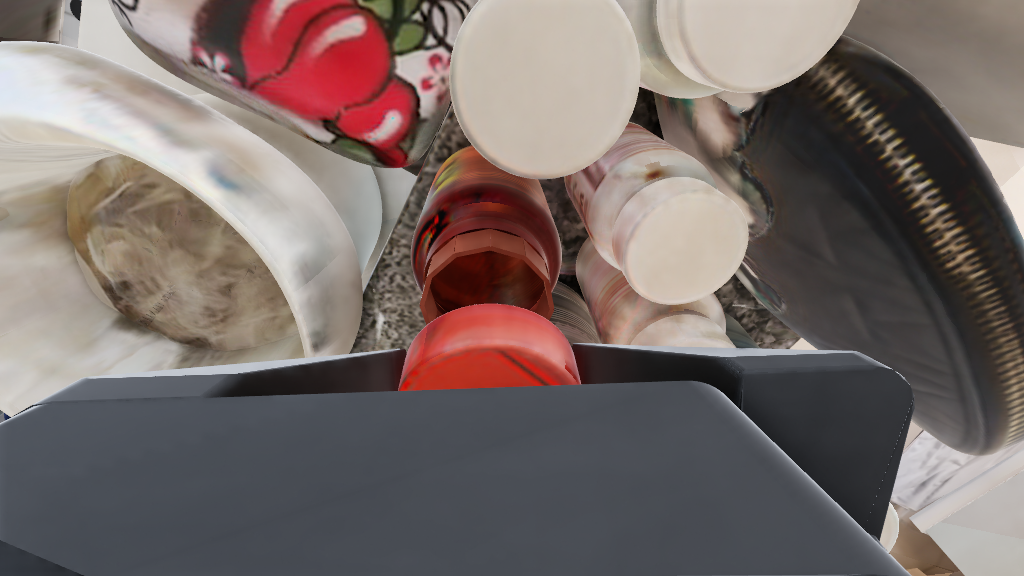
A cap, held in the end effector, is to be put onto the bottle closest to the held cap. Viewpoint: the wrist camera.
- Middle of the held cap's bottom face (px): (490, 370)
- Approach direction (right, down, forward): [-0.05, -0.50, 0.87]
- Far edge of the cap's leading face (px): (491, 427)
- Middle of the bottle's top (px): (487, 307)
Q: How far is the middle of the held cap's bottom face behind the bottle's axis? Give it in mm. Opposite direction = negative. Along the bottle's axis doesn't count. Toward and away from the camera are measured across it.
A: 8
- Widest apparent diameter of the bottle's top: 133 px
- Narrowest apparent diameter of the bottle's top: 112 px
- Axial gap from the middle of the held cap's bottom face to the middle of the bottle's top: 20 mm
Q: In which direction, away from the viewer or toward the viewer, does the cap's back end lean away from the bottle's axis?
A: Away
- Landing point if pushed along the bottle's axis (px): (490, 329)
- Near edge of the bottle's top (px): (487, 247)
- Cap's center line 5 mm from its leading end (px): (490, 383)
